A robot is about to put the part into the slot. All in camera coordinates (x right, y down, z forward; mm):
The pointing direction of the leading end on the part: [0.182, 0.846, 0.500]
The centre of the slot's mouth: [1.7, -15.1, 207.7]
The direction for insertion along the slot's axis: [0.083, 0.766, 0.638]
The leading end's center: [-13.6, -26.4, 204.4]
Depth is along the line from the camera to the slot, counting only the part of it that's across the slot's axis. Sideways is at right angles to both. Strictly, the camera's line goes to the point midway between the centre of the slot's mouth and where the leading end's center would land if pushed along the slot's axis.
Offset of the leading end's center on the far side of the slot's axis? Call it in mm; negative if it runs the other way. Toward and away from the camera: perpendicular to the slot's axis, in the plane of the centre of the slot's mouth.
5.9
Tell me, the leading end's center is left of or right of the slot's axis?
left
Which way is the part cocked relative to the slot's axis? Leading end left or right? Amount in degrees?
right, 5 degrees
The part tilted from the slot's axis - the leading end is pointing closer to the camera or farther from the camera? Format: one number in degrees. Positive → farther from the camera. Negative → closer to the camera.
-10
